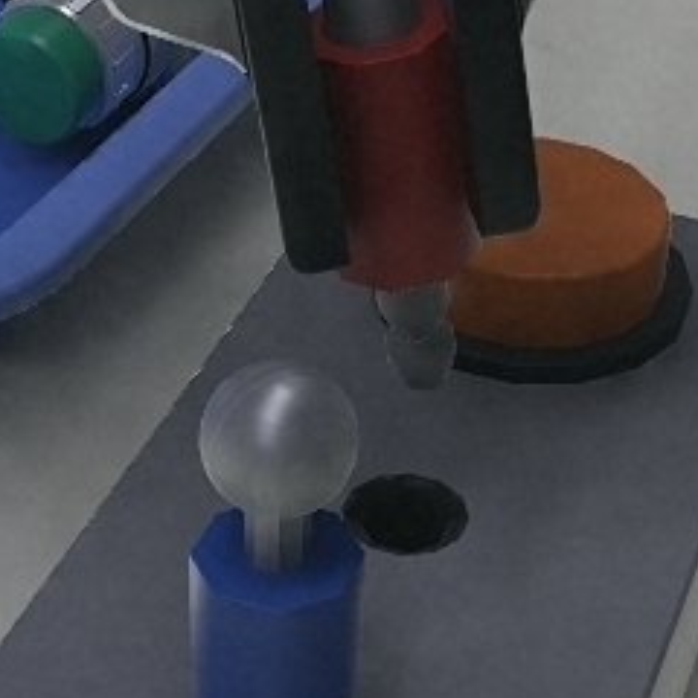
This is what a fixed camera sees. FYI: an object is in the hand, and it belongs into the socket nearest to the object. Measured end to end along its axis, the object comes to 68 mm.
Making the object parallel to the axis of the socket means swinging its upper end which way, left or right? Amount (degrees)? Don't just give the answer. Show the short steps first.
Leading end at [425, 379]
30 mm back along its center line: [392, 156]
If it were straight, that would be at [439, 153]
The difference has a component of 47.2 px left
At about 9.38 px/mm, that's 47.2 / 9.38 = 5.0 mm
Its upper end leans asin(5.0 / 30) = 10° that way, so its leading end points right
=> Right, 10°
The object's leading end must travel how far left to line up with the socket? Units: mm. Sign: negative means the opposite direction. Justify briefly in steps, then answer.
Leading end at [425, 379], socket at [405, 513]
Gap along the axis ≈ 19.3 mm
Pushed straight in, it lands at [417, 508]
Its miss has a component of 11.8 px right
Scale that way ≈ 8.31 px/mm
Offset = 11.8 / 8.31 = 1.4 mm
=> 1.4
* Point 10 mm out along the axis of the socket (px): [409, 448]
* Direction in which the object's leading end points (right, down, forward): [0.14, 0.78, 0.61]
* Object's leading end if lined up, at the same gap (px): [412, 384]
